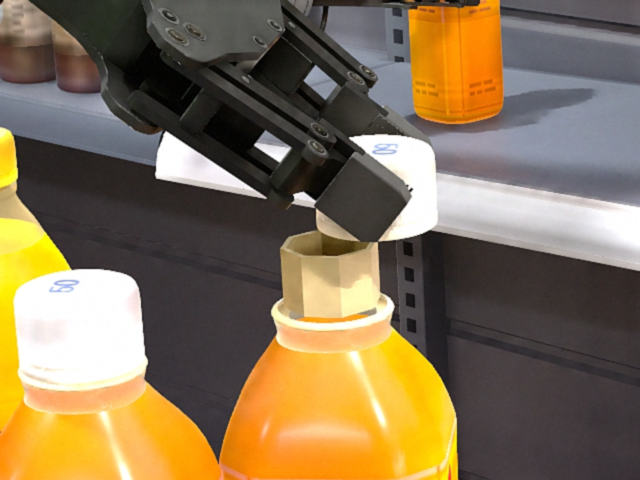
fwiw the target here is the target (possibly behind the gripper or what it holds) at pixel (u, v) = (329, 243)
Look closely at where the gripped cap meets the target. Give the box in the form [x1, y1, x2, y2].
[270, 60, 570, 360]
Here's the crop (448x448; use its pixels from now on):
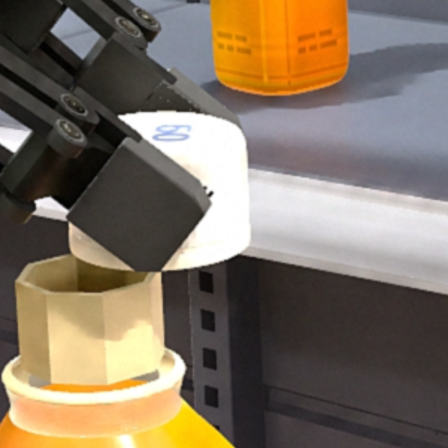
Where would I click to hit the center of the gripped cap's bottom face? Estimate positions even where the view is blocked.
(159, 243)
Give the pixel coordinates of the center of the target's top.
(88, 273)
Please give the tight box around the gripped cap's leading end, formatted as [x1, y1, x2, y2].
[69, 216, 250, 272]
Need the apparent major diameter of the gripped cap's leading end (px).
181
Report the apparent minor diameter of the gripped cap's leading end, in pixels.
56
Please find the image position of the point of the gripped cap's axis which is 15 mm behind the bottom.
(156, 163)
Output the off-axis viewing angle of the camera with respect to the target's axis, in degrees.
72
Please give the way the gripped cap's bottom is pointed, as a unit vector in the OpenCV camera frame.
[0.05, 0.95, 0.31]
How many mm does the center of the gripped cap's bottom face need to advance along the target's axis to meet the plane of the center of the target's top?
5.6 mm
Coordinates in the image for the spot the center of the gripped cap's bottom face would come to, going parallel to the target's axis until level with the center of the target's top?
(161, 273)
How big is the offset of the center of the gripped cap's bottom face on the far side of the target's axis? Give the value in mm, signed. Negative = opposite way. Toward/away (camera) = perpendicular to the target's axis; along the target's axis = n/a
-2.2
